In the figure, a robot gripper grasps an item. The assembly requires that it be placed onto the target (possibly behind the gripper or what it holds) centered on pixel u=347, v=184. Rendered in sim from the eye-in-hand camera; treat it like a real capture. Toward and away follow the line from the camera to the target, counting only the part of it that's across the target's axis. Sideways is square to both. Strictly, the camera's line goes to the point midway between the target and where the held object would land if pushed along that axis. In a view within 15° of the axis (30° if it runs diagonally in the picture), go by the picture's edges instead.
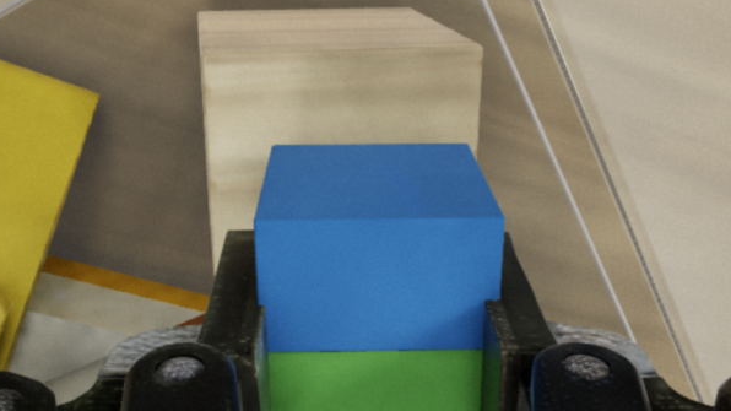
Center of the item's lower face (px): (370, 255)
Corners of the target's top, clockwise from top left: (200, 52), (485, 44), (470, 294), (215, 316)
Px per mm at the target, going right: 5.4
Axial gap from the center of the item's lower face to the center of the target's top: 16.7 mm
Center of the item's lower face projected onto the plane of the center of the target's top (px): (352, 219)

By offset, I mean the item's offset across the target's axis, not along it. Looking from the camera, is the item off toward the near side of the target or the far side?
Far side

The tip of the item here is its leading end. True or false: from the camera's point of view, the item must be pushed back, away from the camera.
False

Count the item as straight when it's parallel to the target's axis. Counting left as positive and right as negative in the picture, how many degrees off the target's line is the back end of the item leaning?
9°

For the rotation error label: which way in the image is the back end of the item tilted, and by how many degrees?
Left, 9°
